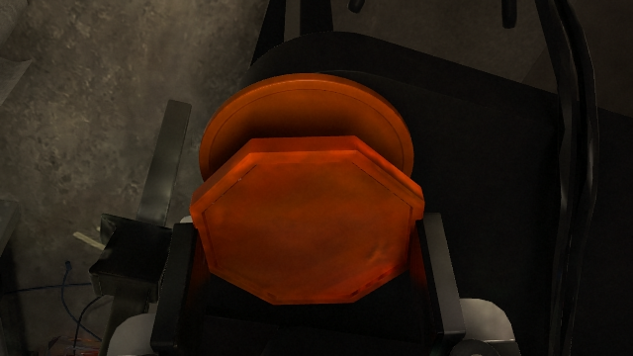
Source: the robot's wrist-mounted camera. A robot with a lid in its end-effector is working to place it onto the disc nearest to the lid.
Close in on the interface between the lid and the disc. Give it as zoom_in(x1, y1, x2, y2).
zoom_in(130, 0, 480, 350)
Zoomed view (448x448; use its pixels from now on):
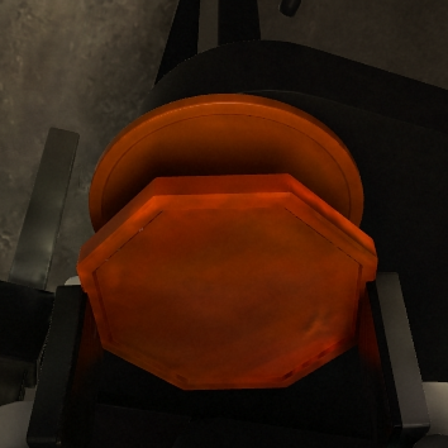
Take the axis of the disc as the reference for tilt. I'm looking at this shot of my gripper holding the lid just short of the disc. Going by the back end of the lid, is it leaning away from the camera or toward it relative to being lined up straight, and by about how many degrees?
Toward the camera, 3°
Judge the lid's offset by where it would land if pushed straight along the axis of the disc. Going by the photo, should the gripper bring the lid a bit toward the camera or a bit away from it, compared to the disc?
A bit toward the camera, 4 mm.
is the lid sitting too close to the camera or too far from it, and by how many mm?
too far from the camera, 4 mm
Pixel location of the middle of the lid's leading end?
(229, 283)
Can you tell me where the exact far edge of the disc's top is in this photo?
(228, 303)
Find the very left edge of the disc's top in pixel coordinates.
(88, 220)
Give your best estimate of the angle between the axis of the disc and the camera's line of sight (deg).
44
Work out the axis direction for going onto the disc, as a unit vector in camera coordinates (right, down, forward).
[-0.03, -0.71, 0.71]
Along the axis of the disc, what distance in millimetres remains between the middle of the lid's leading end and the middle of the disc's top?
17 mm
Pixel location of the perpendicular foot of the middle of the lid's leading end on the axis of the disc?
(227, 271)
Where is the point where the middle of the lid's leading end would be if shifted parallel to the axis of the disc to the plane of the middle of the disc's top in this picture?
(228, 229)
